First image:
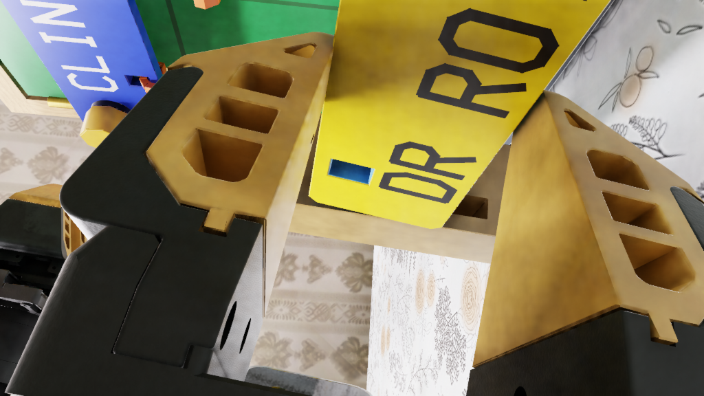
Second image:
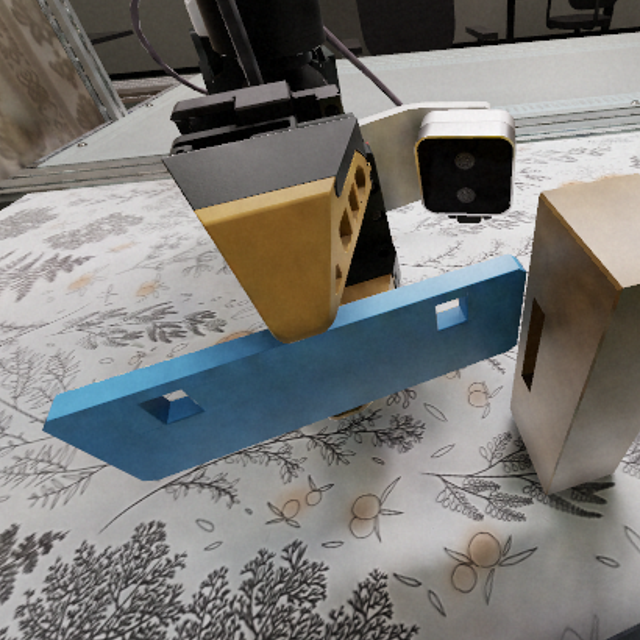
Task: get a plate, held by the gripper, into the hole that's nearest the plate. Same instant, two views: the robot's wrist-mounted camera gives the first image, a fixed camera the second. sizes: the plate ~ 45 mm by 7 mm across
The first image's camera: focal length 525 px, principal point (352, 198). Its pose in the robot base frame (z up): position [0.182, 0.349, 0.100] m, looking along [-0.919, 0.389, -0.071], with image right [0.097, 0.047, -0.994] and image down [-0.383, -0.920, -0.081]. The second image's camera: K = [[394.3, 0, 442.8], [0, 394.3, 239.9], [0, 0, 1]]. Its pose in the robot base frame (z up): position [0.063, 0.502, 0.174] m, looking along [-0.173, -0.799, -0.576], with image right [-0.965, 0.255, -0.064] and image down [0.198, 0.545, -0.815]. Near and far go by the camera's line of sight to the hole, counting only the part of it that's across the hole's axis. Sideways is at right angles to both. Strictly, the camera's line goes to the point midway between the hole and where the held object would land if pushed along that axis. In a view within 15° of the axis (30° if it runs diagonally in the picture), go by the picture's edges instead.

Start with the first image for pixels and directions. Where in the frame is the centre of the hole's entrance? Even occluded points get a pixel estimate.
(423, 198)
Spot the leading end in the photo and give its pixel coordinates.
(375, 206)
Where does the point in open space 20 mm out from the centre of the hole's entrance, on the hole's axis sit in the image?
(437, 173)
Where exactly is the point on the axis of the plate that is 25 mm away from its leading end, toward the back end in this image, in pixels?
(391, 169)
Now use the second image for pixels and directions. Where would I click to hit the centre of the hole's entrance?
(531, 349)
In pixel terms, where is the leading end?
(517, 304)
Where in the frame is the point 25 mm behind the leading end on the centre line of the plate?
(446, 328)
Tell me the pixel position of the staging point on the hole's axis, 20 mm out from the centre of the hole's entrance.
(477, 363)
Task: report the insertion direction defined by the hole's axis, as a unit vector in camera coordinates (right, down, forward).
[0.96, -0.20, 0.17]
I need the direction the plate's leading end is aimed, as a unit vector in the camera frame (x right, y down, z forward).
[0.94, -0.28, 0.21]
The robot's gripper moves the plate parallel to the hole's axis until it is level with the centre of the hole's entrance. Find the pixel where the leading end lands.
(527, 301)
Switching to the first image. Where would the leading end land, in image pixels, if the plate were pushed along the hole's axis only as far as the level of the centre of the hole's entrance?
(374, 210)
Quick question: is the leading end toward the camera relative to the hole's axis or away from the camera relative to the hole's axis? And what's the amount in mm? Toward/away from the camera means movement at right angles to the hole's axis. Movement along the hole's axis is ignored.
Toward, 12.3 mm
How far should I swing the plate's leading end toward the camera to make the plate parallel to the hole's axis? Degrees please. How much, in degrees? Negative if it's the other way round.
-5
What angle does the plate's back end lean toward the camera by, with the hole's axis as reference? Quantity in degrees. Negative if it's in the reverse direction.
-5
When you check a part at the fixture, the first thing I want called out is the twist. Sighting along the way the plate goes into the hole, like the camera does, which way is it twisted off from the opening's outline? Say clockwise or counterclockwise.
clockwise
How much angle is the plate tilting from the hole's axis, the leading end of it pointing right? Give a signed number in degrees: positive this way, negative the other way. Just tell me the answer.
-1
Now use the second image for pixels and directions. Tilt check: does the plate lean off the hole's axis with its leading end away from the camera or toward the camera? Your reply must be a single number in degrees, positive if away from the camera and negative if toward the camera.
1
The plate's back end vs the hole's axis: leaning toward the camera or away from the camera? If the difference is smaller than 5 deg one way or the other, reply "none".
none
